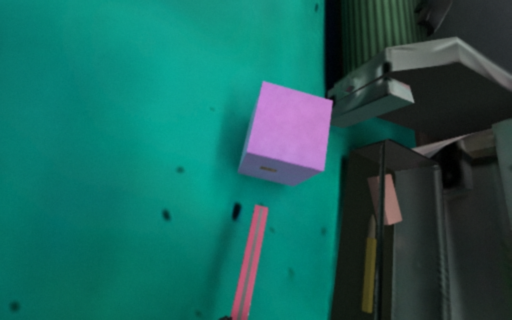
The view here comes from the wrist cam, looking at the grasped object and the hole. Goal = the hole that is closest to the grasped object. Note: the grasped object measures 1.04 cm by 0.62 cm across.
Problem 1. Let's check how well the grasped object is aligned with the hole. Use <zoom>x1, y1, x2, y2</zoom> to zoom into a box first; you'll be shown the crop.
<zoom>210, 130, 320, 240</zoom>
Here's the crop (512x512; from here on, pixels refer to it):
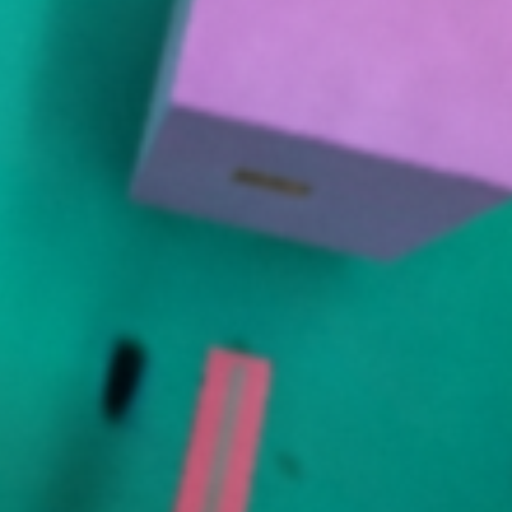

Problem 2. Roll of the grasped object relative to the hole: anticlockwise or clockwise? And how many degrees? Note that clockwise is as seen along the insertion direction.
Hard to tell from this view: somewhere between 4° clockwise and 30° anticlockwise. I'd look again from closer, or from another side.

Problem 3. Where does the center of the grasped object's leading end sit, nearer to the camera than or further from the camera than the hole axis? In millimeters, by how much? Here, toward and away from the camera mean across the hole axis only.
Unclear from this view: probably between 6.0 mm nearer and 7.0 mm further. I'd look again from closer, or from another side.

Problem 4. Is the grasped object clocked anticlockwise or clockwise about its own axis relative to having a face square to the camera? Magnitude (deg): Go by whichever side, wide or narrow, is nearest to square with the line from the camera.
Unclear from this view: probably between 15° clockwise and 19° anticlockwise. I'd look again from closer, or from another side.

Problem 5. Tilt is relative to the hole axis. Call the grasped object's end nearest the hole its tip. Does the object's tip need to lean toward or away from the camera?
It needs to lean toward the camera.

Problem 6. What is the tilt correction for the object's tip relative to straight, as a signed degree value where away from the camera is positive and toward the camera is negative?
-13°
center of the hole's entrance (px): (271, 182)
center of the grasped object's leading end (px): (240, 358)
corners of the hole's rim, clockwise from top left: (242, 169), (309, 185), (299, 195), (234, 179)
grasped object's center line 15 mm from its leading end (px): (221, 449)
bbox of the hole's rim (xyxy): [234, 169, 309, 195]
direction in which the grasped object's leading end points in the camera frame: [0.20, -0.84, 0.51]
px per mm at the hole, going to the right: 5.9
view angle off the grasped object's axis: 70°
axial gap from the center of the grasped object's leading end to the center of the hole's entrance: 30.0 mm
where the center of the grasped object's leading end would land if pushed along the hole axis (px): (274, 182)
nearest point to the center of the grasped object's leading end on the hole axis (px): (236, 358)
